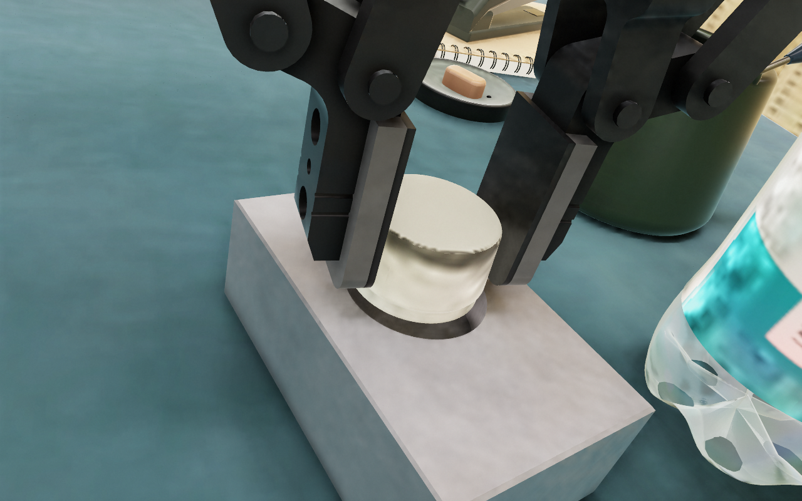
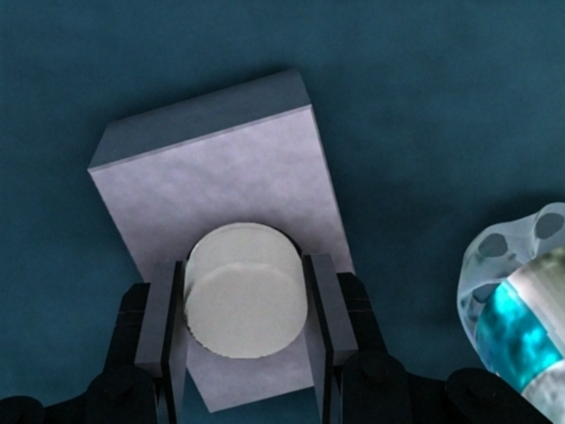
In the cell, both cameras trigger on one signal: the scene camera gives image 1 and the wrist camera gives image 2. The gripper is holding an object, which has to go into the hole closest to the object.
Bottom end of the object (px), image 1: (413, 277)
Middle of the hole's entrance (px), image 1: (416, 285)
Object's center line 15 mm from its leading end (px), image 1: (430, 224)
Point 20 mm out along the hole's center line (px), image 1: (441, 213)
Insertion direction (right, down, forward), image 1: [-0.24, 0.78, 0.57]
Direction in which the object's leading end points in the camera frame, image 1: [-0.24, 0.78, 0.57]
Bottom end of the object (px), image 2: (244, 269)
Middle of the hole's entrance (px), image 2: (245, 274)
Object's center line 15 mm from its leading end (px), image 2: (245, 305)
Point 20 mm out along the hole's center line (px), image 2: (248, 324)
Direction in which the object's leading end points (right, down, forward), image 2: [-0.08, -0.50, 0.86]
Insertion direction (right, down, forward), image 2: [-0.09, -0.50, 0.86]
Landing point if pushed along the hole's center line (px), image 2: (244, 268)
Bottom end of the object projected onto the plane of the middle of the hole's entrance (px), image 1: (412, 279)
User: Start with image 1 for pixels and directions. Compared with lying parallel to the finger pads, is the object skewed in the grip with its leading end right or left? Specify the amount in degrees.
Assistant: Right, 0.4 degrees
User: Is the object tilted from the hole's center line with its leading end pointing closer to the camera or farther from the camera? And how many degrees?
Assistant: 0.0 degrees
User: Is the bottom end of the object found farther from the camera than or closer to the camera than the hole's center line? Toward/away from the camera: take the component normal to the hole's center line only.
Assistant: Farther
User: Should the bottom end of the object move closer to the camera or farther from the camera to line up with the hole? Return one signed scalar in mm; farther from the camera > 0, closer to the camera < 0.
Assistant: -2
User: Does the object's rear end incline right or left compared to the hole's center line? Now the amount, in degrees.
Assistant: Left, 0.5 degrees
